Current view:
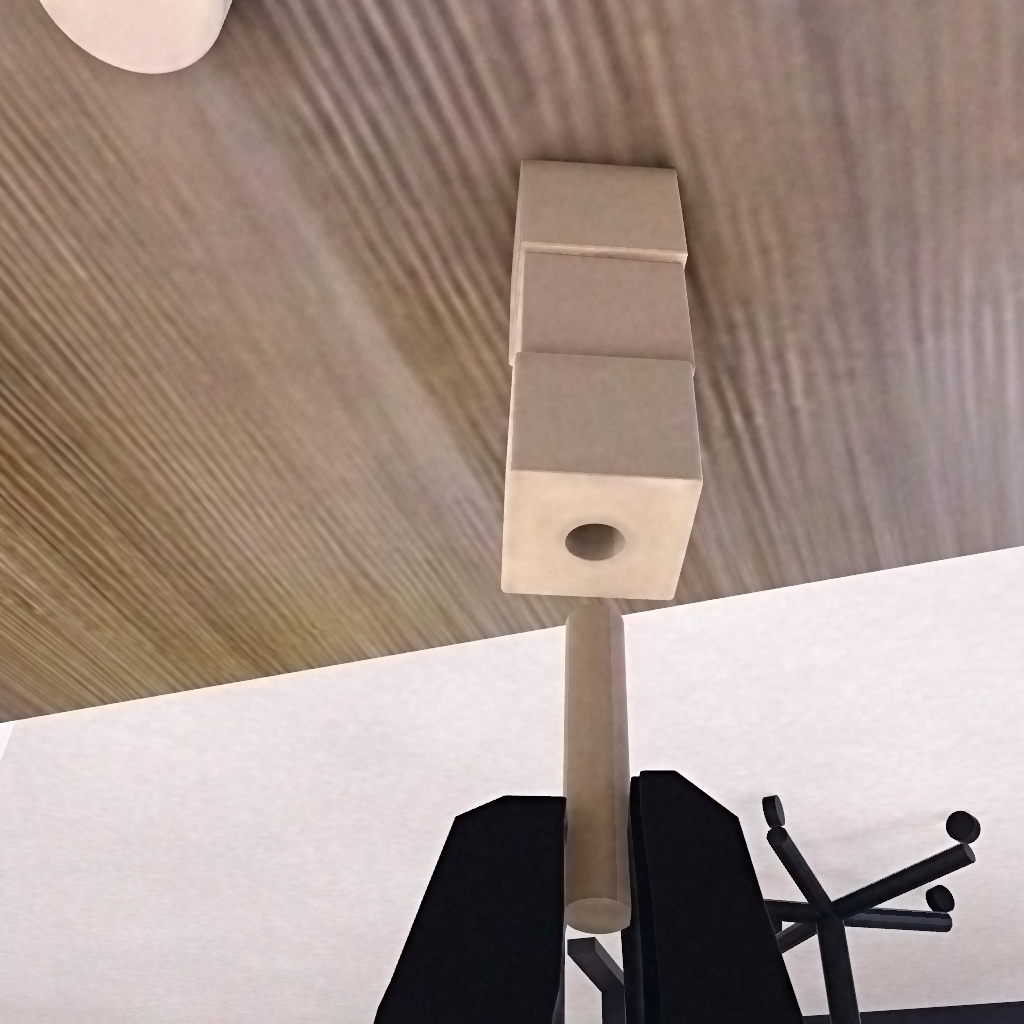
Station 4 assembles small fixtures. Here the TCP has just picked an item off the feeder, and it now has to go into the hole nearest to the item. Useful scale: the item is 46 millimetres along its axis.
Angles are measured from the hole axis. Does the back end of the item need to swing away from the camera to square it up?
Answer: Yes
